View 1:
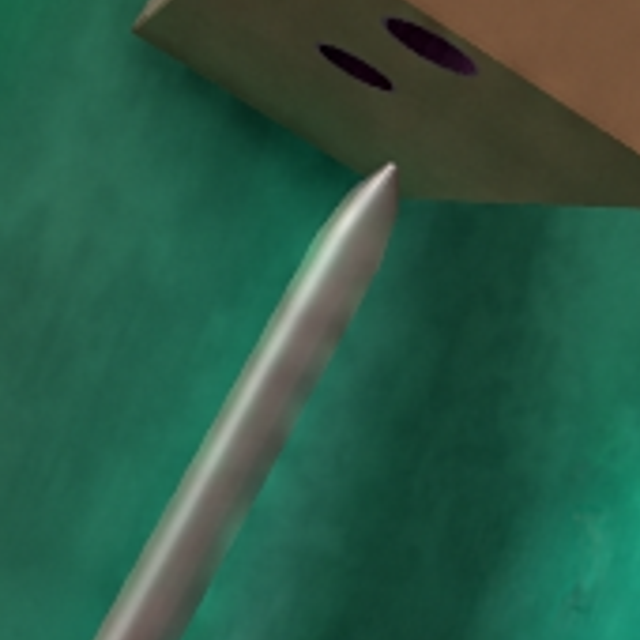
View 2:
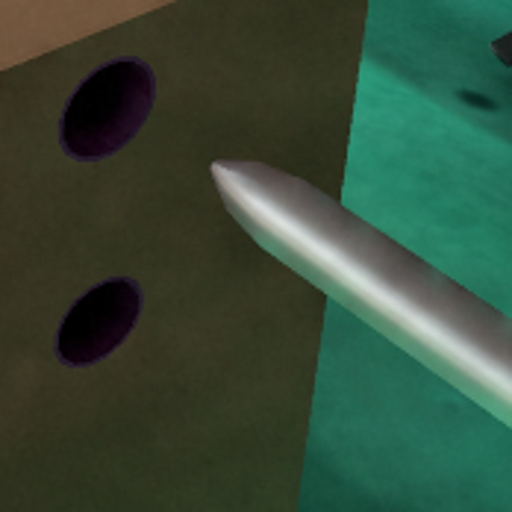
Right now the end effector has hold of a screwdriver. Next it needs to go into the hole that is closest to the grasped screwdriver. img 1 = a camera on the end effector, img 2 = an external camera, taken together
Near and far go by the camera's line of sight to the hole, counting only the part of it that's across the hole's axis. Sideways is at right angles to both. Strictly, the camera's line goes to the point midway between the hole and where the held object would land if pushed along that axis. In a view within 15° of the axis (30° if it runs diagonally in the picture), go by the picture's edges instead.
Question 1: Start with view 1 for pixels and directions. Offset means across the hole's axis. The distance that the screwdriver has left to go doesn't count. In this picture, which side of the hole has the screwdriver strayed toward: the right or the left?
It has strayed toward the right.
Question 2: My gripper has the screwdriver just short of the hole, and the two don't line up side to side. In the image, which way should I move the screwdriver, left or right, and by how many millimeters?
Left, 2.3 mm
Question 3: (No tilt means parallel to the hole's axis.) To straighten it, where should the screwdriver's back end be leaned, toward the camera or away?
It should be leaned away from the camera.
